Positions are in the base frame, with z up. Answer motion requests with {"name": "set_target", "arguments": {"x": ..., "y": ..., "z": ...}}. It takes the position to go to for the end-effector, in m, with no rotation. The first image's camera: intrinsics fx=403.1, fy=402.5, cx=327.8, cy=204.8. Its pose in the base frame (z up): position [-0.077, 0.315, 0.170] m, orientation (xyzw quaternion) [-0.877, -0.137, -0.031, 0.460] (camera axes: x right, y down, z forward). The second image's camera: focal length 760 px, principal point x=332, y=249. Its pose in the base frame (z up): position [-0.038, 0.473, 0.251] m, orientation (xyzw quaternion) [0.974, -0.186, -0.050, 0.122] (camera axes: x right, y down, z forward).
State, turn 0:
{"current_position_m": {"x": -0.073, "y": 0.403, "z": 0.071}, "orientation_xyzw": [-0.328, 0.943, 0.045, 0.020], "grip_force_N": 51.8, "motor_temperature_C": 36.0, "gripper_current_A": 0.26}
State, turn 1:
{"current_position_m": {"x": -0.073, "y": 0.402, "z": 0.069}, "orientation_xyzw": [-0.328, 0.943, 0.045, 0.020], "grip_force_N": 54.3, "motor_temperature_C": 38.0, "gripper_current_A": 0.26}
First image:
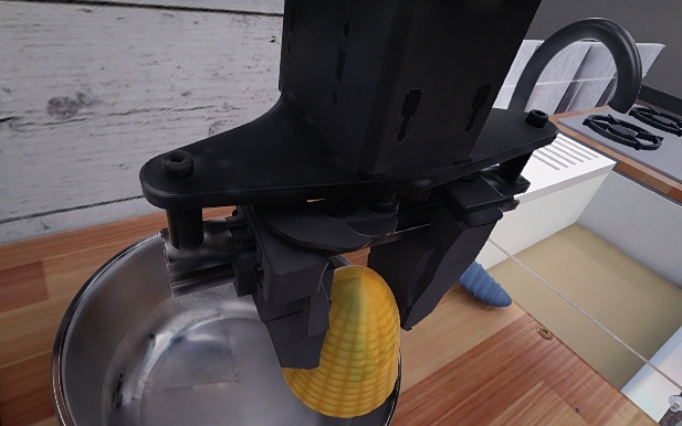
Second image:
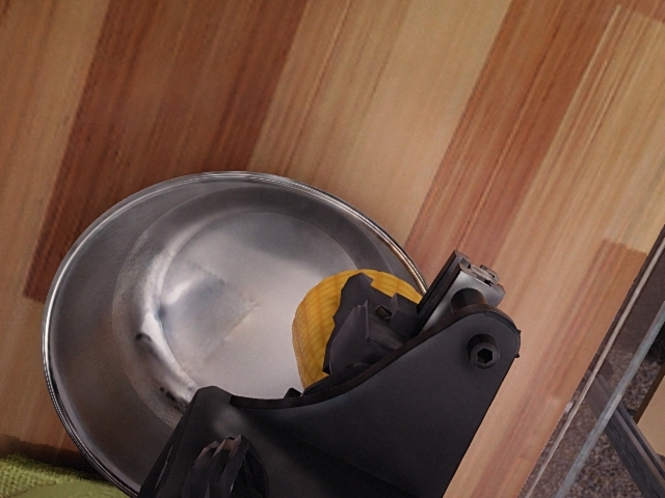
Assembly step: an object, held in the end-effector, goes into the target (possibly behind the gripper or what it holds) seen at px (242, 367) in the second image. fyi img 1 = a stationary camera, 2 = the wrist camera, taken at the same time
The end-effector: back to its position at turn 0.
{"name": "set_target", "arguments": {"x": -0.073, "y": 0.403, "z": 0.071}}
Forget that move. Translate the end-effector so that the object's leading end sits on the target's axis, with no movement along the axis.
{"name": "set_target", "arguments": {"x": -0.110, "y": 0.405, "z": 0.069}}
